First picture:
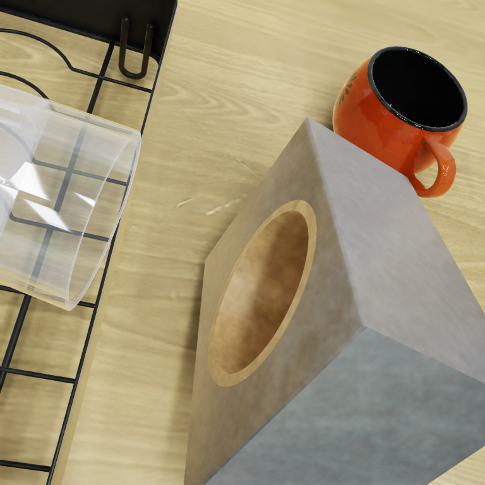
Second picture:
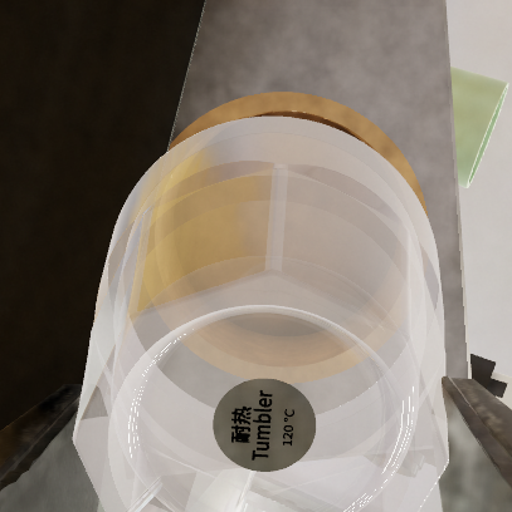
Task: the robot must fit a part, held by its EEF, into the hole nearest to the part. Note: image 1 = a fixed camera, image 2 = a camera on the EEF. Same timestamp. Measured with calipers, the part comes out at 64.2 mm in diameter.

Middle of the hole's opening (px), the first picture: (256, 289)
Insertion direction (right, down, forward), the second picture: [-0.01, -0.24, 0.97]
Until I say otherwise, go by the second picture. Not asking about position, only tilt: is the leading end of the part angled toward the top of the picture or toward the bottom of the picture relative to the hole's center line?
Up
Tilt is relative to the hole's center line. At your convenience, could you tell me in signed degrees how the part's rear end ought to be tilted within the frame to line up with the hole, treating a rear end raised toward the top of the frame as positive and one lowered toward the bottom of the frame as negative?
+7°
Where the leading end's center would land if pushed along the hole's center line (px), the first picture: (255, 291)
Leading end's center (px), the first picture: (101, 218)
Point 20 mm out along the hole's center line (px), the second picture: (281, 253)
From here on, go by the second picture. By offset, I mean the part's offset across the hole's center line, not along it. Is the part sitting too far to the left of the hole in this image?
Yes
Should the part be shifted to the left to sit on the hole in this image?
No
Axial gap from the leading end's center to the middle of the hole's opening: 61.3 mm
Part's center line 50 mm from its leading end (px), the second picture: (267, 382)
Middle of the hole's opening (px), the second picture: (283, 242)
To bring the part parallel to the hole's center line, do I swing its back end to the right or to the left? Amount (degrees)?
0 degrees
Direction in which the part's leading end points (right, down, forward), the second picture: [-0.02, -0.36, 0.93]
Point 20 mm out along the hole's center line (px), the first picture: (209, 267)
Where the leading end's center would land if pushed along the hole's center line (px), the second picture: (280, 244)
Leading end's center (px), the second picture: (273, 284)
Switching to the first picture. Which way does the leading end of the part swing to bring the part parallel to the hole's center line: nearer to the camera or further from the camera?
Nearer
